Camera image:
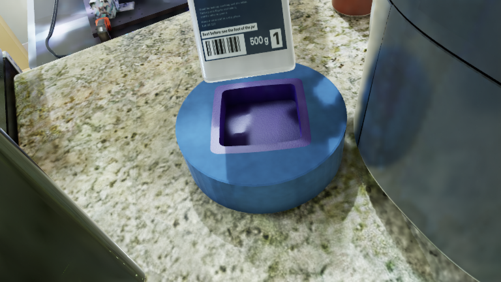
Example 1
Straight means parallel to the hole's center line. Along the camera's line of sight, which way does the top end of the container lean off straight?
Away from the camera
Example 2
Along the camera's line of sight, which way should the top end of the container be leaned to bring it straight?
Toward the camera
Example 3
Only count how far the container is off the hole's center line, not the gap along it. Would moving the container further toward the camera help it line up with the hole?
Yes
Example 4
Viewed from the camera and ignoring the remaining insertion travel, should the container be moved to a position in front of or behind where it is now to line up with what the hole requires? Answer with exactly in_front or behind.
in_front
